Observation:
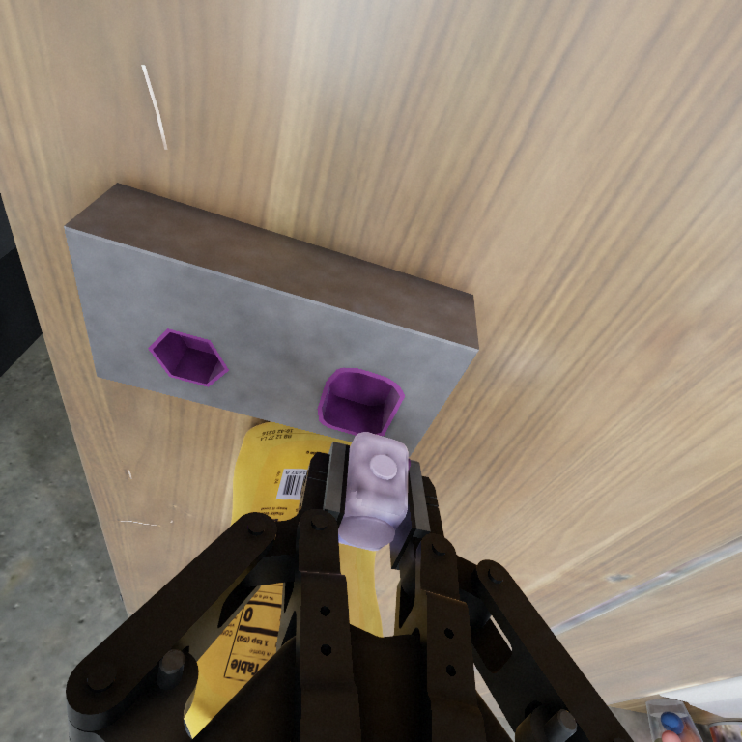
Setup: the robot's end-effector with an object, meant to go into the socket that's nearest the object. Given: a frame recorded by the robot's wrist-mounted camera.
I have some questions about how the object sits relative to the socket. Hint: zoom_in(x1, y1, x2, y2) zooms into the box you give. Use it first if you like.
zoom_in(220, 300, 520, 600)
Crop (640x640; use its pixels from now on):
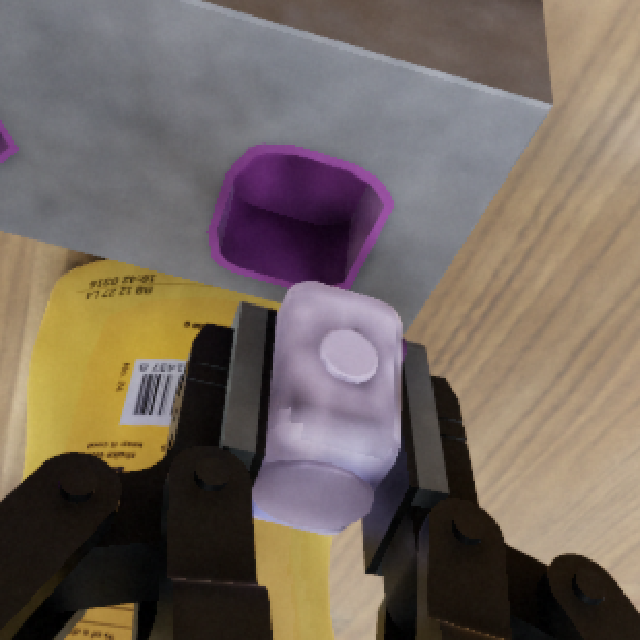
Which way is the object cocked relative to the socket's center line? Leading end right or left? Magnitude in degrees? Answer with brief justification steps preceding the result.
Leading end at [325, 332]
30 mm back along its center line: [313, 476]
If it were straight, that would be at [307, 480]
The difference has a component of 5.2 px right
At about 5.93 px/mm, that's 5.2 / 5.93 = 0.9 mm
Its back end leans asin(0.9 / 30) = 2° that way, so its leading end points left
So: 2° left
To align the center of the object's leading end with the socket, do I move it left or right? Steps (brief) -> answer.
Leading end at [325, 332], socket at [295, 224]
Gap along the axis ≈ 24.3 mm
Pushed straight in, it lands at [336, 235]
Its miss has a component of 41.7 px right
Scale that way ≈ 4.79 px/mm
Offset = 41.7 / 4.79 = 8.7 mm
So: left
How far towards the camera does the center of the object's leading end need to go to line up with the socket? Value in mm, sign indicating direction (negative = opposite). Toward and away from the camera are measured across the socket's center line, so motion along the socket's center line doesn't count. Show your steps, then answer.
Leading end at [325, 332], socket at [295, 224]
Gap along the axis ≈ 24.3 mm
Pushed straight in, it lands at [336, 235]
Its miss has a component of 5.8 px away from the camera
Scale that way ≈ 3.1 px/mm
Offset = 5.8 / 3.1 = 1.9 mm
So: 1.9
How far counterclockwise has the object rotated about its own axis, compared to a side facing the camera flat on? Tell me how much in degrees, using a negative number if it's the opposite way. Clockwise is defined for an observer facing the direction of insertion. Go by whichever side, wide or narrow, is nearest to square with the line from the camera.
-15
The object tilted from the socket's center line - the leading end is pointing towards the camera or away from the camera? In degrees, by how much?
3° away
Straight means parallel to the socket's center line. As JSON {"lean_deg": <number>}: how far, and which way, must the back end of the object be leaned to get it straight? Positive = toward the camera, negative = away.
{"lean_deg": -3}
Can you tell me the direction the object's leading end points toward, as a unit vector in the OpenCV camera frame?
[0.07, -0.66, 0.75]
